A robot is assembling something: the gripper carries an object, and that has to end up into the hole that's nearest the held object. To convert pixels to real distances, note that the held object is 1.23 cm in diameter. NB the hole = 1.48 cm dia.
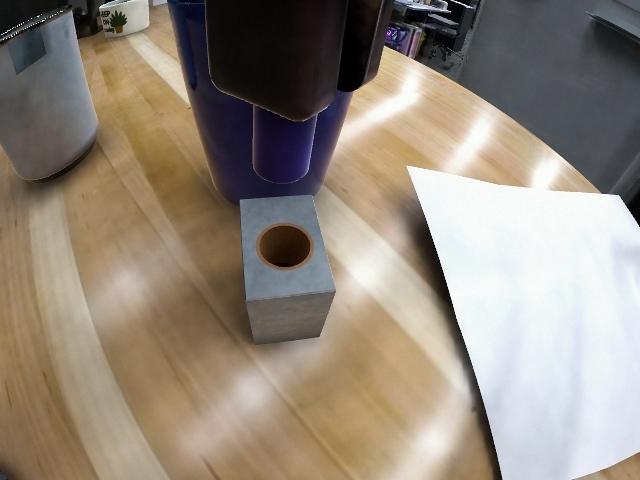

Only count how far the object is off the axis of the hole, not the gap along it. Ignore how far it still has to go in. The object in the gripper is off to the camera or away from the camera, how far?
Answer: Away from the camera, 0.7 mm.
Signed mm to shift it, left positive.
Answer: -1.9 mm
